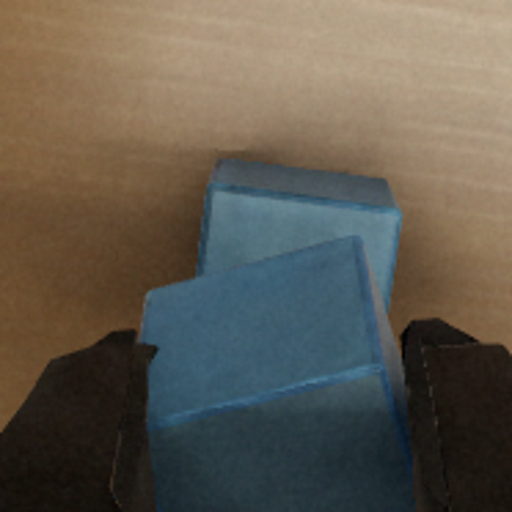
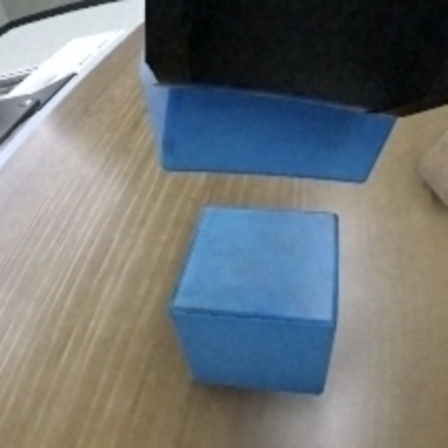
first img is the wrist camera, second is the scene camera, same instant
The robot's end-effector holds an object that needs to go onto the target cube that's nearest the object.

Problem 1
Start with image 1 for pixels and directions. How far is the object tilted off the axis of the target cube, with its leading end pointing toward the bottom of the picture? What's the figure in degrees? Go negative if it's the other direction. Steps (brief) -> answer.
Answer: Leading end at [282, 348]
20 mm back along its center line: [284, 450]
If it were straight, that would be at [281, 396]
The difference has a component of 56.8 px toward the bottom of the picture
At about 8.63 px/mm, that's 56.8 / 8.63 = 6.6 mm
Its rear end leans asin(6.6 / 20) = 19° that way, so its leading end points toward the top of the picture
Answer: -19
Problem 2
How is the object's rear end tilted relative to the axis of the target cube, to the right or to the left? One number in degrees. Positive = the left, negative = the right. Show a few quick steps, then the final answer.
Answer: Leading end at [282, 348]
20 mm back along its center line: [284, 450]
If it were straight, that would be at [281, 396]
The difference has a component of 2.8 px to the right
At about 8.78 px/mm, that's 2.8 / 8.78 = 0.3 mm
Its rear end leans asin(0.3 / 20) = 1° that way, so its leading end points to the left
Answer: -1
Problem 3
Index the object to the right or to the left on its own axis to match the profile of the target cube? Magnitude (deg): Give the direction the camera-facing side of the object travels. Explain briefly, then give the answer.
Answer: Across its leading end, its midline runs from [174, 375] to [390, 321]
Matched to the target cube, that would run from [169, 338] to [392, 358]
So it's rolled about 23° to the left
Answer: Right, 23°
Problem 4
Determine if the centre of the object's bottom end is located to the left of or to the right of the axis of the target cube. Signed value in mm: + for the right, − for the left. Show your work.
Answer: Leading end at [282, 348], target cube at [293, 294]
Gap along the axis ≈ 30.6 mm
Pushed straight on, it lands at [282, 293]
Its miss has a component of 10.4 px to the left
Scale that way ≈ 6.66 px/mm
Offset = 10.4 / 6.66 = 1.6 mm
Answer: -1.6
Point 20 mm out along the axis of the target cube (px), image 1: [293, 328]
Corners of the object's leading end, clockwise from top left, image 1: [140, 287], [363, 230], [416, 407], [206, 459]
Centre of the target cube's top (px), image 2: [260, 255]
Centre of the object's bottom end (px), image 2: [243, 118]
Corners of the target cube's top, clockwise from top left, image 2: [200, 203], [339, 209], [338, 326], [164, 311]
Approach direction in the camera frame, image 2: [0.18, 0.60, 0.78]
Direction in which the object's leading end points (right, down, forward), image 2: [-0.15, 0.59, 0.79]
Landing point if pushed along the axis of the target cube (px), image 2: [259, 261]
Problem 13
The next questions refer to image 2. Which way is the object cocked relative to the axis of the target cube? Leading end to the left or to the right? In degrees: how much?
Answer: Left, 19°
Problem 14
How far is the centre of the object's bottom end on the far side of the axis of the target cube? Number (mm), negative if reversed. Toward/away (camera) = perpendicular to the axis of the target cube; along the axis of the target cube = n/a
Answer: -1.5
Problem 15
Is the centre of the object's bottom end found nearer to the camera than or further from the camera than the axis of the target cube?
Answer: Nearer
